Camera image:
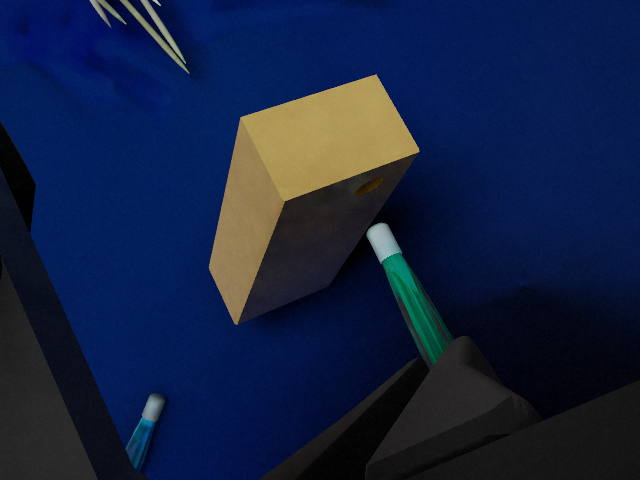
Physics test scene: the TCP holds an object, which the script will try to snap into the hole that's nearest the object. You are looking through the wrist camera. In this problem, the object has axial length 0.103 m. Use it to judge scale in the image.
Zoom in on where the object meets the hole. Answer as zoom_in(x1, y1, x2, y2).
zoom_in(260, 120, 460, 320)
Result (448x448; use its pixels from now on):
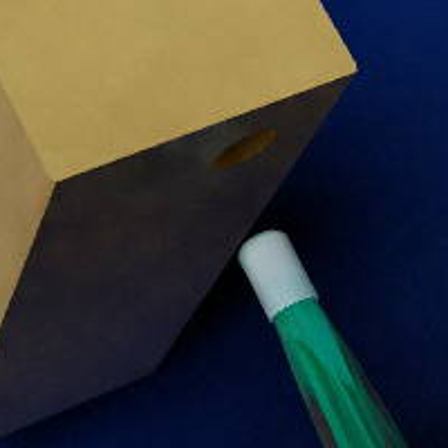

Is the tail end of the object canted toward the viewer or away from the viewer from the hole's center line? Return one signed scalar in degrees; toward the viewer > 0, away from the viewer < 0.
2

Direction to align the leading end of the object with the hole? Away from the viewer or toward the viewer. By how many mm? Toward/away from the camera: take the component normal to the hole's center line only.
9.6 mm toward

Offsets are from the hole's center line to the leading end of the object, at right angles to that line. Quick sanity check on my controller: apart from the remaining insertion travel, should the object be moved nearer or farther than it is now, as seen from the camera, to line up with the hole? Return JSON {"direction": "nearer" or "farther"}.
{"direction": "nearer"}

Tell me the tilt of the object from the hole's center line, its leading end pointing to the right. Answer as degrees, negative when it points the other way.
1

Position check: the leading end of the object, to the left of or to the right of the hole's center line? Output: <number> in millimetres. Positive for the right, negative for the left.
-3.0

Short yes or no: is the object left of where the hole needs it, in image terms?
Yes

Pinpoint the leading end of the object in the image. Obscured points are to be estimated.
(257, 237)

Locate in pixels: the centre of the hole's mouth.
(244, 149)

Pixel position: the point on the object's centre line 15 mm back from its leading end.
(325, 369)

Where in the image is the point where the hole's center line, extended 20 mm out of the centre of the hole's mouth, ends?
(344, 331)

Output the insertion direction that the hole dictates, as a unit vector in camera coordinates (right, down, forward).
[-0.44, -0.86, 0.26]

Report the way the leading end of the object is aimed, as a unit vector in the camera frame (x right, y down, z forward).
[-0.42, -0.86, 0.29]

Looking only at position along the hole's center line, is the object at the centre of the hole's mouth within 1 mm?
no

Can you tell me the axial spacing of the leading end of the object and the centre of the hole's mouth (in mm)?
5.9
